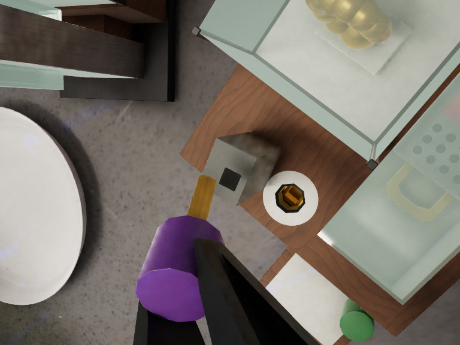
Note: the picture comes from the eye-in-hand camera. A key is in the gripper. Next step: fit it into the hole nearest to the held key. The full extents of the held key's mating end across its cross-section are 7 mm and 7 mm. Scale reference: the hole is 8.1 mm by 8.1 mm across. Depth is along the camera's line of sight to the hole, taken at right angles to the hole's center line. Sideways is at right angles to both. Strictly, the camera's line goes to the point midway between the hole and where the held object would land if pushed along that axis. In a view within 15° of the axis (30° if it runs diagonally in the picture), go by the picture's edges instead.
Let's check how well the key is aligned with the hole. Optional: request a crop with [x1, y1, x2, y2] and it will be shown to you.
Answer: [140, 130, 260, 250]
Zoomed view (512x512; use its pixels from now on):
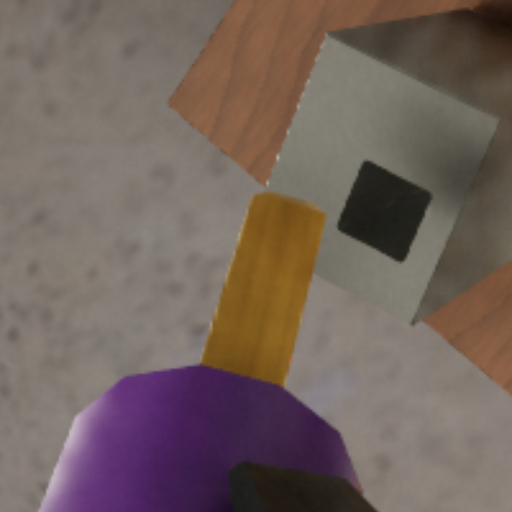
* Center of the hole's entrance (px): [383, 211]
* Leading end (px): [287, 214]
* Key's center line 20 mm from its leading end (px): [248, 352]
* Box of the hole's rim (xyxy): [335, 158, 433, 264]
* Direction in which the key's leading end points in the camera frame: [0.11, -0.55, 0.83]
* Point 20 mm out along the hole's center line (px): [307, 246]
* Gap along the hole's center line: 18.6 mm
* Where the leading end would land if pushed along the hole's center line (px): [359, 185]
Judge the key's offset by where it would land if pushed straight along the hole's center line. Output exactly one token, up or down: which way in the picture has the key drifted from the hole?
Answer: up
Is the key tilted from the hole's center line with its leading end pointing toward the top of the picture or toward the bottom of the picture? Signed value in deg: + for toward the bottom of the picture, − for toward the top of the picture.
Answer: -28
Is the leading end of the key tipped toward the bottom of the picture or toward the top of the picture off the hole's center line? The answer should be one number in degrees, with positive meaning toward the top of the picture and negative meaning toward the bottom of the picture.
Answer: +28
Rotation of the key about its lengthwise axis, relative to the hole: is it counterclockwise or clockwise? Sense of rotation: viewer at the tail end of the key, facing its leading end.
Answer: Counterclockwise
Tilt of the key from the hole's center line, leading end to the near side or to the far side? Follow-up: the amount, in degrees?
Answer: 1 degree to the far side
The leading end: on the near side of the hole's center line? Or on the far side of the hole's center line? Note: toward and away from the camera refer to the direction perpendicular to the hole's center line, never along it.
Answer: Far side
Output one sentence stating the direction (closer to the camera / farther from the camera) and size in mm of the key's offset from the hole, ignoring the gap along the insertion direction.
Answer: The key is 1.3 mm farther from the camera.
